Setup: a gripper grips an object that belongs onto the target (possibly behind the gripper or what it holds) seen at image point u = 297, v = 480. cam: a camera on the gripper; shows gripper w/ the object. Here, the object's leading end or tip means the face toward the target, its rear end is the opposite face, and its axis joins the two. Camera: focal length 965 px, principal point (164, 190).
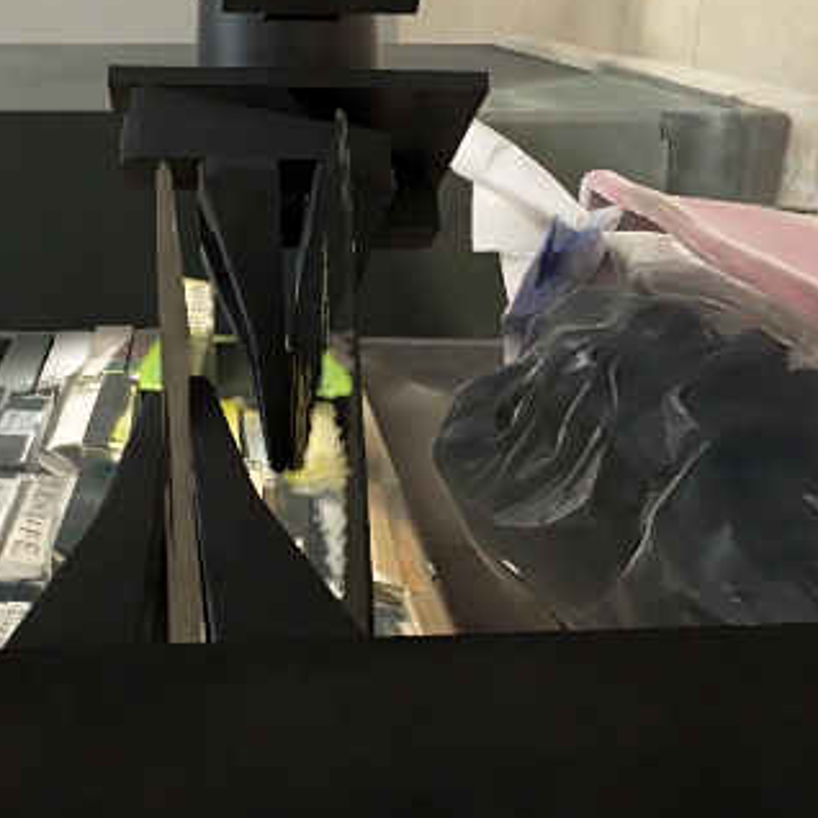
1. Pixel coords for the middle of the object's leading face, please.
(193, 461)

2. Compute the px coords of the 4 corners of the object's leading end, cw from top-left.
(172, 165), (192, 332), (204, 606), (198, 797)

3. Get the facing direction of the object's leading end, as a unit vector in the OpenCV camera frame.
[1.00, -0.05, -0.03]

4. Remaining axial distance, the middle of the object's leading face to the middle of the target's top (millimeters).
23.4 mm

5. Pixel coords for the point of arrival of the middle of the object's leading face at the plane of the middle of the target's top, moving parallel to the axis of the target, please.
(292, 463)

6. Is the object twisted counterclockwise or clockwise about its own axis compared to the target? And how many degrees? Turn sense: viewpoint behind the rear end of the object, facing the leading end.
13° clockwise

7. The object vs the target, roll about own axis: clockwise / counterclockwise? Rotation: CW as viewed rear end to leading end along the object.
Clockwise

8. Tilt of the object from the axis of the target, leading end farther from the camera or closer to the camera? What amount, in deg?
0°

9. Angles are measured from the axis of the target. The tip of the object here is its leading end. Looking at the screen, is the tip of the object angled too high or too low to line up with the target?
Too high

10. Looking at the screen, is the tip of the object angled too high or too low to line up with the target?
Too high

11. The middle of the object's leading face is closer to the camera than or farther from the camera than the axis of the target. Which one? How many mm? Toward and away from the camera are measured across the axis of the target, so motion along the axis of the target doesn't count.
Can't tell exactly from this view: probably between 1.0 mm closer and 27.0 mm farther. A closer look or another angle would help.

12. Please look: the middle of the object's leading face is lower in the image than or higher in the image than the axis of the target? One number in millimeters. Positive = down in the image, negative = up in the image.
-3.7

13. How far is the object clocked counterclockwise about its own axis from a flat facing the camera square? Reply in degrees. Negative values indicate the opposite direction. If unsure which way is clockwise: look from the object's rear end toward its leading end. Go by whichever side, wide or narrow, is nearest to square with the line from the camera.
+1
